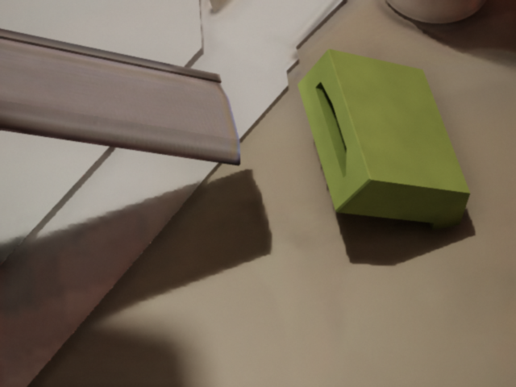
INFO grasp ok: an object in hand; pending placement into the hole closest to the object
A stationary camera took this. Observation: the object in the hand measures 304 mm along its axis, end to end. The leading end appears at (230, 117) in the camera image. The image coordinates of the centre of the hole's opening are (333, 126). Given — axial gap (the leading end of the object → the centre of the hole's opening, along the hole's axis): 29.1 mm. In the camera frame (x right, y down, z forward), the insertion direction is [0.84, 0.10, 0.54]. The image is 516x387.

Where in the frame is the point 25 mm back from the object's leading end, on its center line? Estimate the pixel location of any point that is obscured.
(153, 103)
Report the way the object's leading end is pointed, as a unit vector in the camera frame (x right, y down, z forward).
[0.82, 0.11, 0.56]
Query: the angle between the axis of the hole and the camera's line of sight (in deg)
54
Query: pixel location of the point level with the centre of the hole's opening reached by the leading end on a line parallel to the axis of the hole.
(313, 131)
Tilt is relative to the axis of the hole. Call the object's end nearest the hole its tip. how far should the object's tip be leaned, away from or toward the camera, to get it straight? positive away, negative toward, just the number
-2°
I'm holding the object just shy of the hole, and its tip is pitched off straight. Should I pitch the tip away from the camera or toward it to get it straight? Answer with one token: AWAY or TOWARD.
TOWARD
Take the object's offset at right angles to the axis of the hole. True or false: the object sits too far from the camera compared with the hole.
True
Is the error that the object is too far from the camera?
Yes
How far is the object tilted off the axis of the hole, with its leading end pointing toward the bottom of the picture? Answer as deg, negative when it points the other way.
1
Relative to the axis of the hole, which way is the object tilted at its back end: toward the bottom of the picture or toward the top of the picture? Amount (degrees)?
1 degree up
